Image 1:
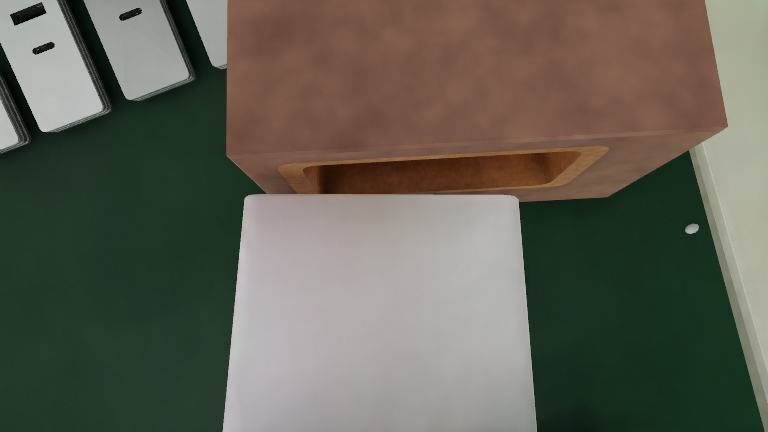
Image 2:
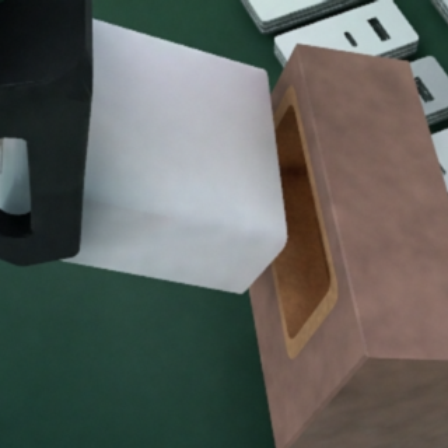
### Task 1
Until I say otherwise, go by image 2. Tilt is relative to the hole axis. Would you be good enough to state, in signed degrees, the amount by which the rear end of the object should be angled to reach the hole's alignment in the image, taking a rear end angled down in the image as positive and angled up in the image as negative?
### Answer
+7°

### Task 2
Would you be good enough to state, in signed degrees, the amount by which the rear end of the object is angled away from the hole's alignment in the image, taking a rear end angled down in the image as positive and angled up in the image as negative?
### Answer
-7°

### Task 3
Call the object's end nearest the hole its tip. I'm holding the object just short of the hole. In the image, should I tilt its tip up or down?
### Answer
Up

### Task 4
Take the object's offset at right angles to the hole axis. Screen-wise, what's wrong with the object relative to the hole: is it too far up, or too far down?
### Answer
It's too far up on the screen.

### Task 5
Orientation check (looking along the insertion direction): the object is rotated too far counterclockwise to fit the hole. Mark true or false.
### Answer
False

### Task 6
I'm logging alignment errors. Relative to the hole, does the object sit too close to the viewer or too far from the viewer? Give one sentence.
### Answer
It sits too far from the viewer.

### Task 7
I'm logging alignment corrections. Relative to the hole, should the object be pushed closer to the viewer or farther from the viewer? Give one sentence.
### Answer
It should be pushed closer to the viewer.

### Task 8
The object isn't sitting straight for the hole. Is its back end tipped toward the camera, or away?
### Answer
Toward
